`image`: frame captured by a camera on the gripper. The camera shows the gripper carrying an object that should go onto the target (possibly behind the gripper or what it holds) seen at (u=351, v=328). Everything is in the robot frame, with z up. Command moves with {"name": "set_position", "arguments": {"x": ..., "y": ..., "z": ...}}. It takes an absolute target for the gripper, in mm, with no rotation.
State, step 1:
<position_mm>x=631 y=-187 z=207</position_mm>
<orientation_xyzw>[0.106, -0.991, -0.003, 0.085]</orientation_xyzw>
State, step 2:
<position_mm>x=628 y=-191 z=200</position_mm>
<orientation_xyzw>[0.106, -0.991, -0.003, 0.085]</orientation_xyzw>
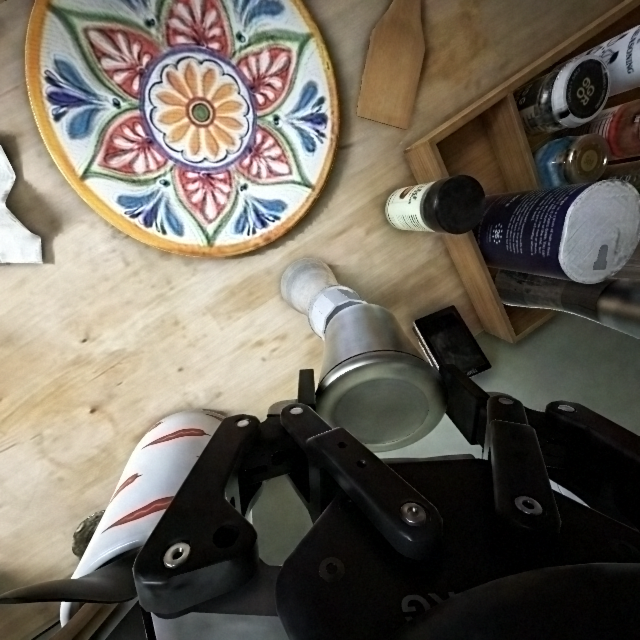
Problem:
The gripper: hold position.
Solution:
{"name": "set_position", "arguments": {"x": 628, "y": -191, "z": 200}}
